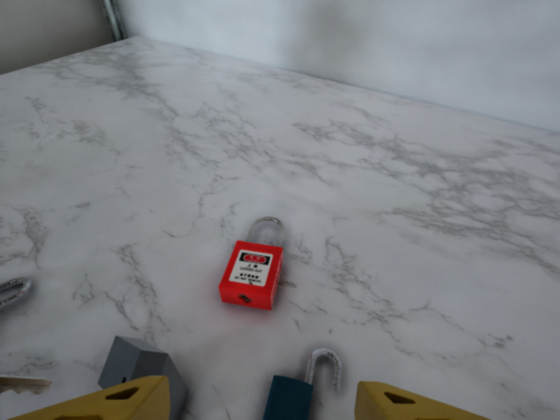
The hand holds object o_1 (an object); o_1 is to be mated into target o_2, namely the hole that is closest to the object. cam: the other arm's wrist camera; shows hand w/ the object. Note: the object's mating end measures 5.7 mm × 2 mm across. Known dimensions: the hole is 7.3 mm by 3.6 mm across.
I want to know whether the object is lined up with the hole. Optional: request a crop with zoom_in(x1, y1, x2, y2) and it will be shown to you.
zoom_in(0, 250, 170, 420)
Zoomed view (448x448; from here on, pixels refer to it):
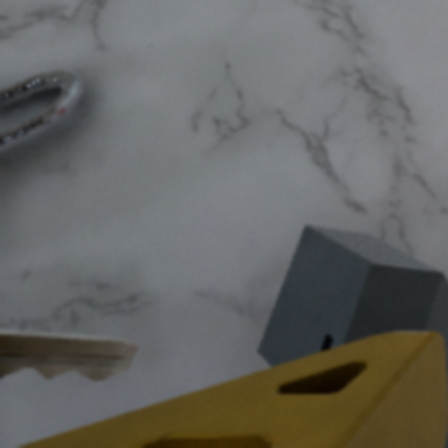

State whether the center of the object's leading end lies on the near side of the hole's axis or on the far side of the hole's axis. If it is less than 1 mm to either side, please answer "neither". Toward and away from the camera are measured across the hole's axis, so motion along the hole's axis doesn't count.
Near side

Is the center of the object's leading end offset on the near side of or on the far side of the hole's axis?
Near side

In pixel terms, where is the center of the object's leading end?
(132, 358)

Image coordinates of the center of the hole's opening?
(322, 358)

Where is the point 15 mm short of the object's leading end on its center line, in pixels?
(13, 353)

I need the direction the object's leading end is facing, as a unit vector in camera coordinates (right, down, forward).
[0.67, 0.39, 0.63]

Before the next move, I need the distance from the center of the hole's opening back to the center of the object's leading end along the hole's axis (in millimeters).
30.5 mm

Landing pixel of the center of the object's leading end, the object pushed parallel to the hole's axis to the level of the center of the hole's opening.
(329, 367)
